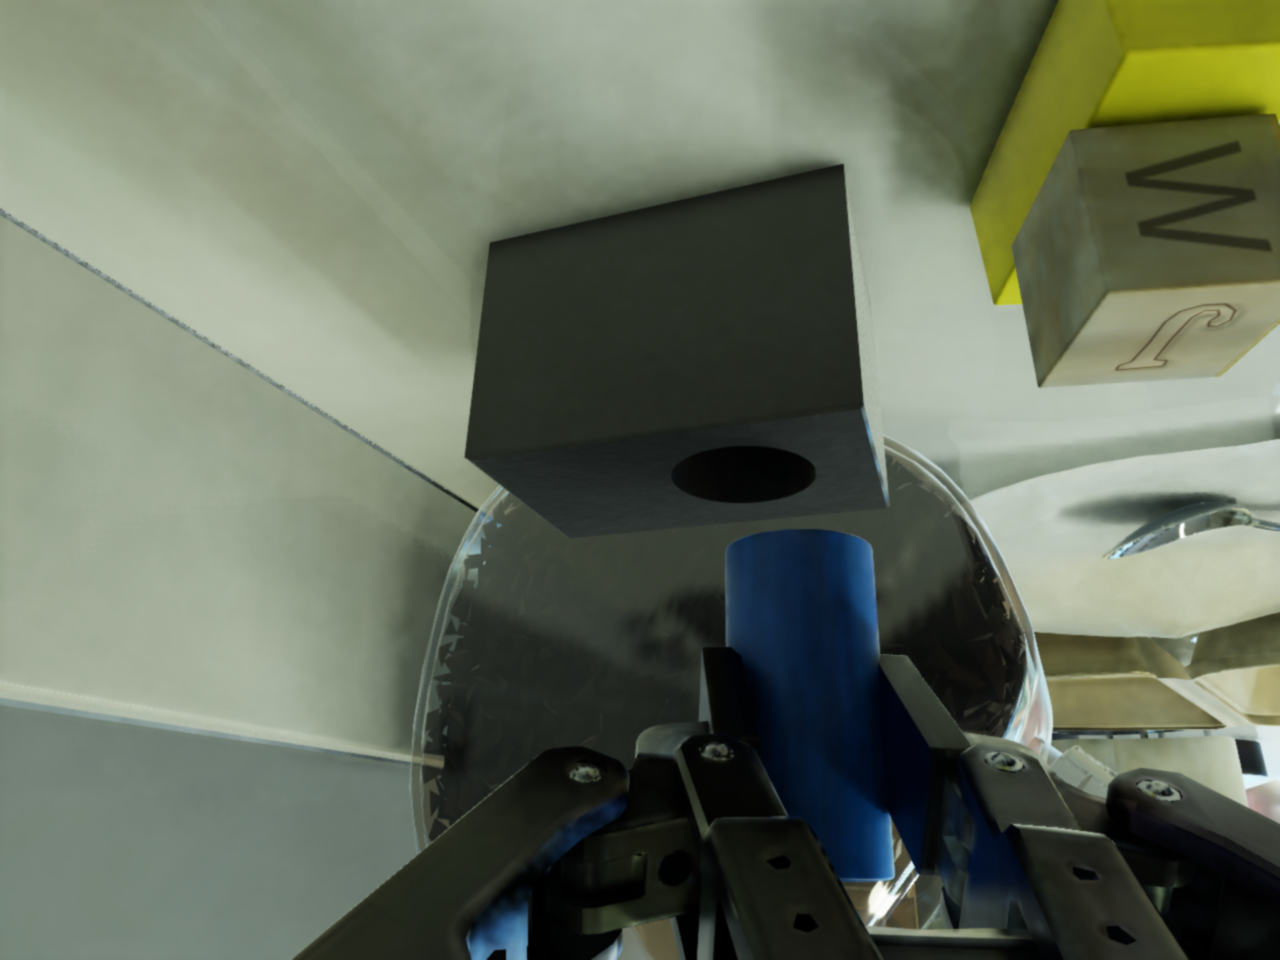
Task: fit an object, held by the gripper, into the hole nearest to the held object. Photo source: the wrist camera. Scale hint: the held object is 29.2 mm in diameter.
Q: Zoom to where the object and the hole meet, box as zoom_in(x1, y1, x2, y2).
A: zoom_in(420, 320, 1020, 920)
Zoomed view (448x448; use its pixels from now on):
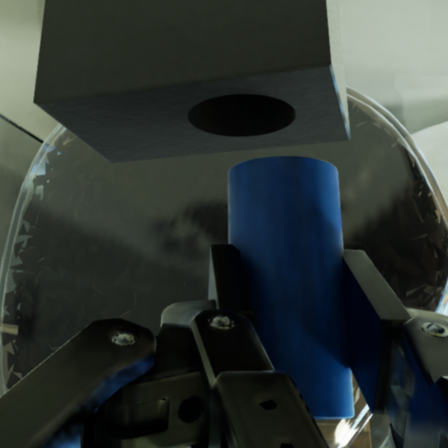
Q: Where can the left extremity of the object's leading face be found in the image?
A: (227, 172)
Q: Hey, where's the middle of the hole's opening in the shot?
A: (241, 116)
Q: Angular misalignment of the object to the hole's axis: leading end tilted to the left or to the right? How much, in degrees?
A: right, 1°
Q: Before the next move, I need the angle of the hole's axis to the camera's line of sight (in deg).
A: 67°
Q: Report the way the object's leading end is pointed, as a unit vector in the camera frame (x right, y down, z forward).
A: [0.03, -0.93, 0.36]
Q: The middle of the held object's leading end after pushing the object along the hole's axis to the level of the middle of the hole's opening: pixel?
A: (279, 111)
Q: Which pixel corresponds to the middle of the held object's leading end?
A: (282, 171)
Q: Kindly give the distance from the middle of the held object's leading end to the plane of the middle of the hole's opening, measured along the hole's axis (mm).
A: 17.9 mm
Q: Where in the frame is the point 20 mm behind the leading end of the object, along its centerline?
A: (284, 246)
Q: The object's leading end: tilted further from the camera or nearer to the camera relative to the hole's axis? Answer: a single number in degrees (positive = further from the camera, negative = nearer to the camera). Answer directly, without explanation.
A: -2
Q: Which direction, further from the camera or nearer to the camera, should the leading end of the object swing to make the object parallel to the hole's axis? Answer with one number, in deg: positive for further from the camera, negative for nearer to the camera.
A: +2
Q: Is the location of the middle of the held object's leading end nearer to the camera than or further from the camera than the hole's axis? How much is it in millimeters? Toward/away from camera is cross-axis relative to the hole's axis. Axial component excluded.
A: nearer, 3.3 mm
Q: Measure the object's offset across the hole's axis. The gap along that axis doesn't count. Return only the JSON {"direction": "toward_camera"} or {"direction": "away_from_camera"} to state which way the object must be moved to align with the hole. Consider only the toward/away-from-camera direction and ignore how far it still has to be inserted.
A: {"direction": "away_from_camera"}
